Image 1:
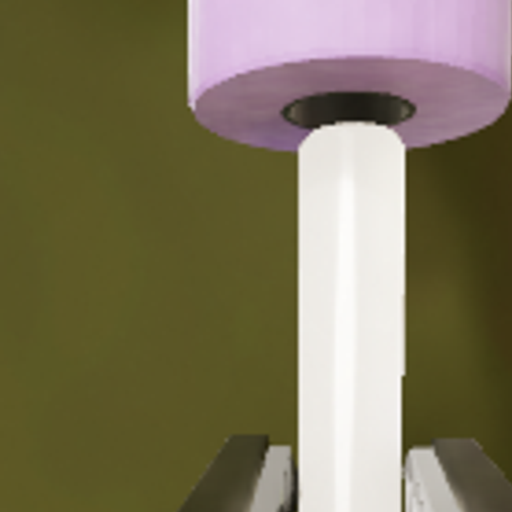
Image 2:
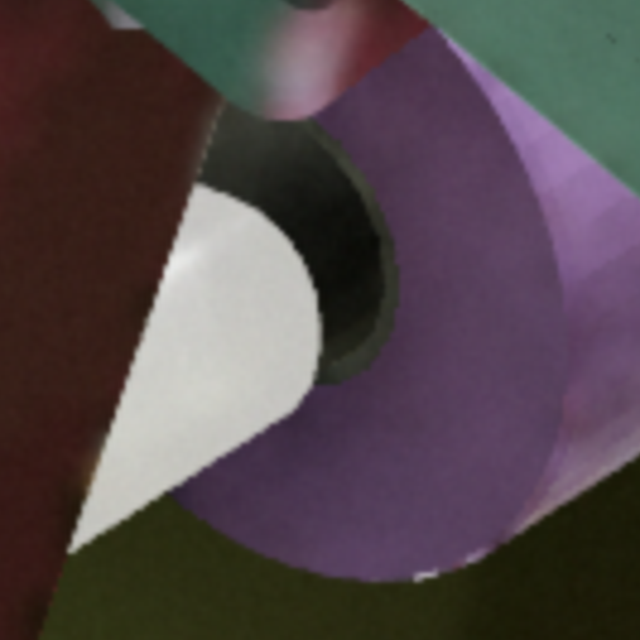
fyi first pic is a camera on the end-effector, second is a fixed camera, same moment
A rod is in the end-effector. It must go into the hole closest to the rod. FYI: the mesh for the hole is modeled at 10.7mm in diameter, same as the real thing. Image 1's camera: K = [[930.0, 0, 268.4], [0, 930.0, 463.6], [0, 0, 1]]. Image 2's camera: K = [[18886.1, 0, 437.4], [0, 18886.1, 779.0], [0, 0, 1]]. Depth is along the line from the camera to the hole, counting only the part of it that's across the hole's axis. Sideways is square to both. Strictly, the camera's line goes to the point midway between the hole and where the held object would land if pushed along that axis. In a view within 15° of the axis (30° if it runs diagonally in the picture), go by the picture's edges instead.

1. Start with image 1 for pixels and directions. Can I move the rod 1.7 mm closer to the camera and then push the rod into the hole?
Yes. It's already straight, so go ahead.
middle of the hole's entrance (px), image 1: [348, 113]
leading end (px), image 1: [351, 135]
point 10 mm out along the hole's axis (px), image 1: [347, 226]
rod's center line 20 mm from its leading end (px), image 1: [350, 355]
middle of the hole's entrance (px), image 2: [270, 235]
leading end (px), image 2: [238, 290]
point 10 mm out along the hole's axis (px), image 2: [98, 344]
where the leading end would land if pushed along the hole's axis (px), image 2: [264, 274]
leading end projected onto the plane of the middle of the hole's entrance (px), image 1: [351, 118]
